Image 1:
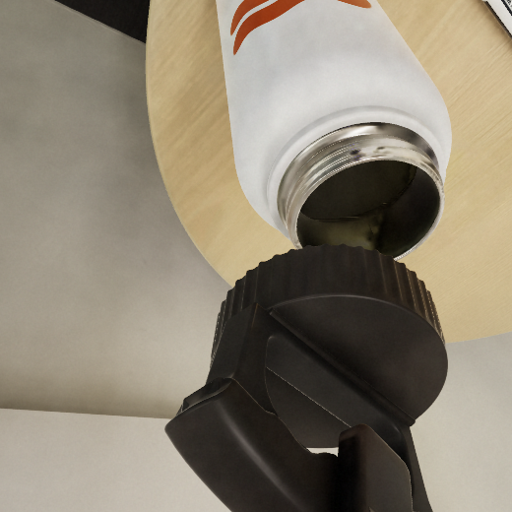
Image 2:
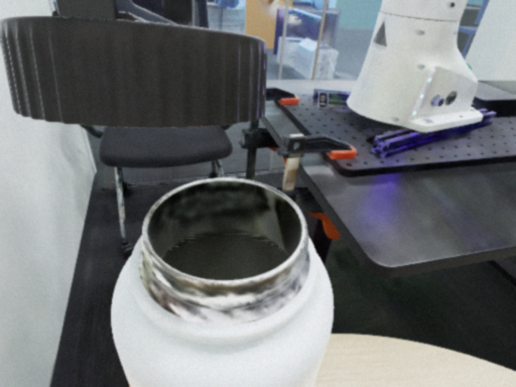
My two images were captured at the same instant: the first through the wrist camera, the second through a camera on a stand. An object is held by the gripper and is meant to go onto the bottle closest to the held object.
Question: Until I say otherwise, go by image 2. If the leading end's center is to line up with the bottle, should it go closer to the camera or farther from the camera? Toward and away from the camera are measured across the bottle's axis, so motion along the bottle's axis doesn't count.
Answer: closer
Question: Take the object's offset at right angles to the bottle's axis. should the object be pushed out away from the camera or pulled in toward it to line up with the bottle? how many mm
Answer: pulled in toward the camera, 12 mm
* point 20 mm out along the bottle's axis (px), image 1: [385, 261]
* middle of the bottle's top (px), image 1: [370, 220]
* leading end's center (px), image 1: [327, 329]
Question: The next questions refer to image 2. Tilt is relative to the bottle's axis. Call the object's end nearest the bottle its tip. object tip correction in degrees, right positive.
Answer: 2
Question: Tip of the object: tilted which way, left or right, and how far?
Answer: 2° to the left
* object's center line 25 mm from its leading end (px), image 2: [146, 17]
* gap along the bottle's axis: 0.036 m
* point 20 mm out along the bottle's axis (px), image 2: [227, 171]
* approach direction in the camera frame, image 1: [-0.22, -0.70, 0.68]
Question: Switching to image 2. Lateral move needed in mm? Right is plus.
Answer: 22 mm
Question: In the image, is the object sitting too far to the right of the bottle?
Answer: No
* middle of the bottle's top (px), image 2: [226, 219]
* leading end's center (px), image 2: [152, 109]
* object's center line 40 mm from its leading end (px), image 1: [334, 446]
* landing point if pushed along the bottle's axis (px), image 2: [165, 203]
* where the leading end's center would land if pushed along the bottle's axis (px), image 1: [308, 247]
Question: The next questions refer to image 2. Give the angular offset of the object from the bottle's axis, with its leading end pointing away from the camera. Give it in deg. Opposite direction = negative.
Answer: -14
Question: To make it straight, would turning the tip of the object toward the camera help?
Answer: No
